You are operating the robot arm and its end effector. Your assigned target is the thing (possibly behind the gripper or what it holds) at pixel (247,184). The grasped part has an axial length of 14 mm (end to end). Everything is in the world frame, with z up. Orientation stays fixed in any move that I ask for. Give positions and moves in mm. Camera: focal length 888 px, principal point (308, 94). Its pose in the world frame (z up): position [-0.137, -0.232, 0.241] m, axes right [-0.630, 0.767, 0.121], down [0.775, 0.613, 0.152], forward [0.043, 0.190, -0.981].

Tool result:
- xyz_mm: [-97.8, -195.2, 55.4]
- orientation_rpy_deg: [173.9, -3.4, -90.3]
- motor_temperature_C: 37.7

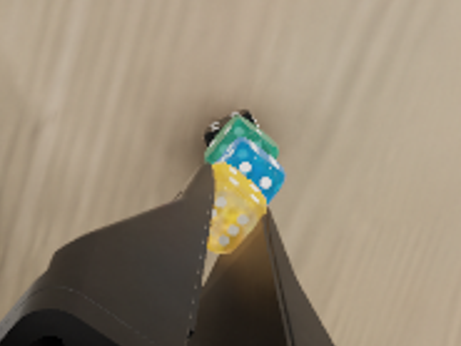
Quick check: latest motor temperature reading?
37.7 C

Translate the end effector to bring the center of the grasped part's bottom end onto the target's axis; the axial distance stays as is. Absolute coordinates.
[-101.6, -190.7, 55.4]

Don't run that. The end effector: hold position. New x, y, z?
[-97.8, -195.2, 55.4]
